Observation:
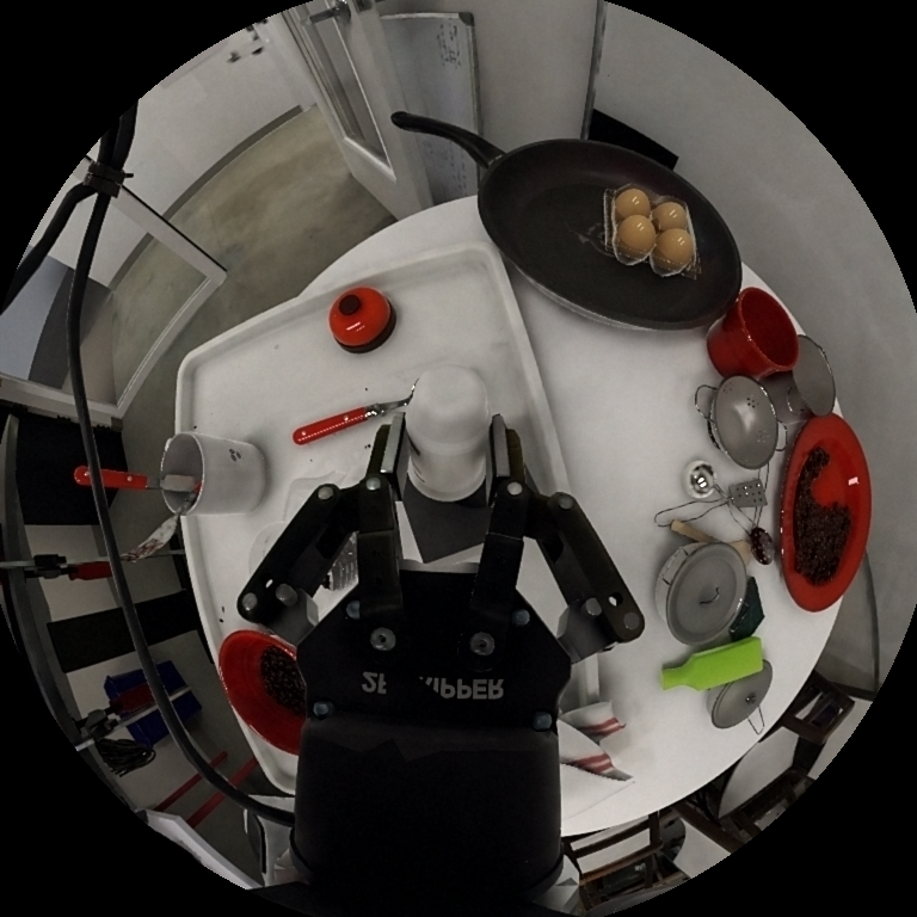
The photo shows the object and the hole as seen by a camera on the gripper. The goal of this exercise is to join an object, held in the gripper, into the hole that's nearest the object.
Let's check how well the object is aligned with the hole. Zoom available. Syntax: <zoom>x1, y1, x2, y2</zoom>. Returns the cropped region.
<zoom>320, 330, 550, 560</zoom>
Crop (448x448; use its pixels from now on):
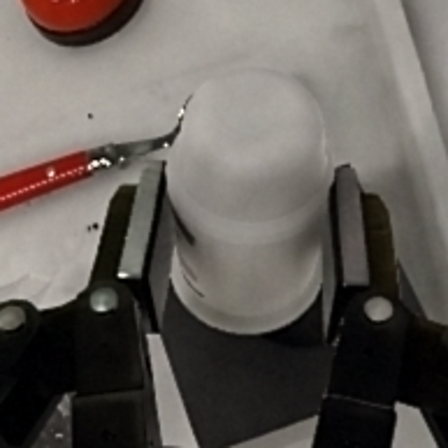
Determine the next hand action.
Move the object 17.7 mm right and 7.1 mm to the far side. Then slide it straight in.
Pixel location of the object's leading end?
x=247, y=260
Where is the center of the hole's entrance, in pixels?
x=301, y=282
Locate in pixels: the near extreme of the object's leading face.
x=237, y=333
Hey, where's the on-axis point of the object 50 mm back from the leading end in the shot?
x=250, y=163
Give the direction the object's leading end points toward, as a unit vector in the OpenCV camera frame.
[-0.05, 0.45, 0.89]
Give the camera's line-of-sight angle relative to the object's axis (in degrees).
26°
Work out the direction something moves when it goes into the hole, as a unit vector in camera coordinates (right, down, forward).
[-0.04, 0.45, 0.89]
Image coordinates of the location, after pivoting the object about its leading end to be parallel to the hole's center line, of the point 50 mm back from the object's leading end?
x=249, y=165
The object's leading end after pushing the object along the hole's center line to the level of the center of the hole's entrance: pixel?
x=246, y=295
